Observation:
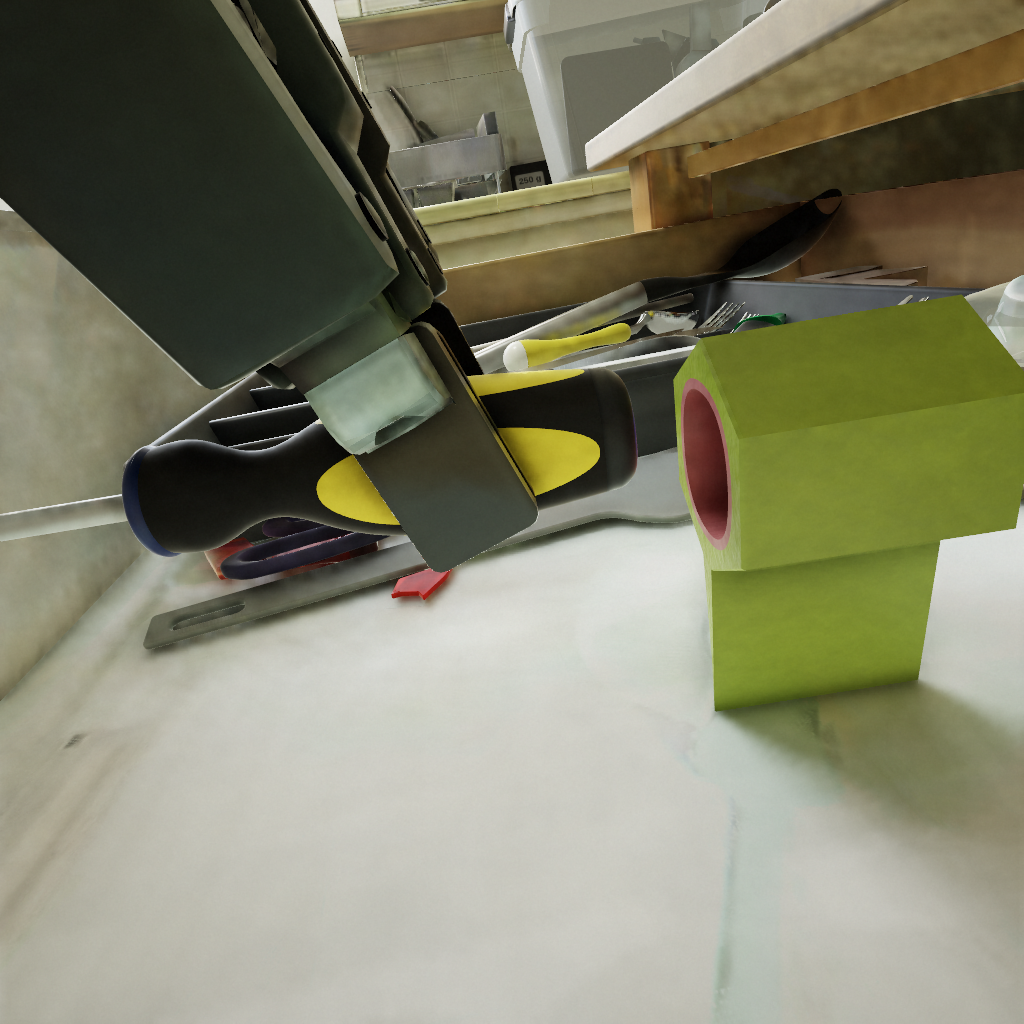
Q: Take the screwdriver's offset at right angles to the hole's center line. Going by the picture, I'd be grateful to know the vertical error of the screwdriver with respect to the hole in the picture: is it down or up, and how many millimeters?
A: Up, 9.7 mm
